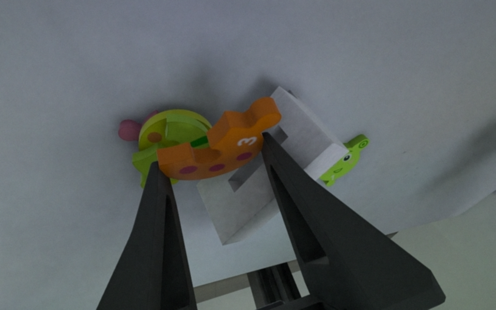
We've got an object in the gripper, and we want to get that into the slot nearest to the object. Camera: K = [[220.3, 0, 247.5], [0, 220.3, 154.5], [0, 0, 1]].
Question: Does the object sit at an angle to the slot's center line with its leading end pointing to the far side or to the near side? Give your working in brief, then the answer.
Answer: If it were straight, the object would be seen about 42° from end-on
It's seen about 36° from end-on
Its rear end leans 42 - 36 = 6° to the near side, so its leading end points to the far side
Answer: Far side
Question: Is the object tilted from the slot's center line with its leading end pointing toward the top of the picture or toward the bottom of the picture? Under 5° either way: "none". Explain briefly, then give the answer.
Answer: Leading end at (241,158)
30 mm back along its center line: (204,148)
If it were straight, that would be at (199,151)
The difference has a component of 3.5 px toward the top of the picture
At about 2.17 px/mm, that's 3.5 / 2.17 = 1.6 mm
Its rear end leans asin(1.6 / 30) = 3° that way, so its leading end points toward the bottom of the picture
Answer: none
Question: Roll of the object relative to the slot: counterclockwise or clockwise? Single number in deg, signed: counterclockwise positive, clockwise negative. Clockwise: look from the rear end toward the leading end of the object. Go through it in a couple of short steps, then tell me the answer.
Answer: Across its leading end, its midline runs from (239,152) to (243,165)
Matched to the slot, that would run from (238,153) to (245,164)
So it's rolled about 14° clockwise
Answer: -14
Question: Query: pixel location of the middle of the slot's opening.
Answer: (255,160)
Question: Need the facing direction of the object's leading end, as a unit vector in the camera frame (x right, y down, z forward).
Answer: [0.54, 0.17, 0.82]
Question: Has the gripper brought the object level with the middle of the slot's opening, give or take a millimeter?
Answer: No
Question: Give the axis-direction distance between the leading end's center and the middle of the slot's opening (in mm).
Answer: 12.2
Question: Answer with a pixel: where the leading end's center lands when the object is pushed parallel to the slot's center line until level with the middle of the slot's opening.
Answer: (254,161)
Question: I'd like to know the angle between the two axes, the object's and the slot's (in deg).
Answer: 7
